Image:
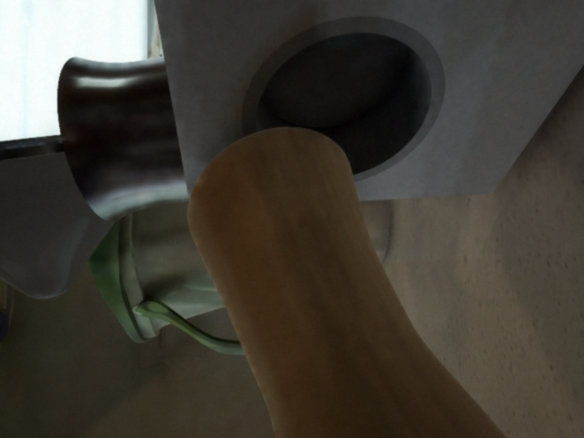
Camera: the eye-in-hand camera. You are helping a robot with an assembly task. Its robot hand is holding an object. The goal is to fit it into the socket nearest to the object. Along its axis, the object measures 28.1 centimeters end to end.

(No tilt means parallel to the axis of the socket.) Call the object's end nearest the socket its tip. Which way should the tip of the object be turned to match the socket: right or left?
Right
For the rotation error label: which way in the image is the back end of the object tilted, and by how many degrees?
Right, 13.7°
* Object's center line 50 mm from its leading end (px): [348, 377]
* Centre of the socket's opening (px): [344, 117]
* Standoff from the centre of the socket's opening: 5.9 mm
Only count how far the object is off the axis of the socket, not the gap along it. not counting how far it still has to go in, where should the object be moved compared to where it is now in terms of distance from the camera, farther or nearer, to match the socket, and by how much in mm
nearer, 13.7 mm
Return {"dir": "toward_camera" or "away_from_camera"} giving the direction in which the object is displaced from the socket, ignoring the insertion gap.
{"dir": "away_from_camera"}
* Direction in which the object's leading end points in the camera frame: [-0.40, -0.72, 0.56]
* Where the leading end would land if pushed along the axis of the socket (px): [264, 168]
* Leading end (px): [266, 186]
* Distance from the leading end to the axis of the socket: 25.8 mm
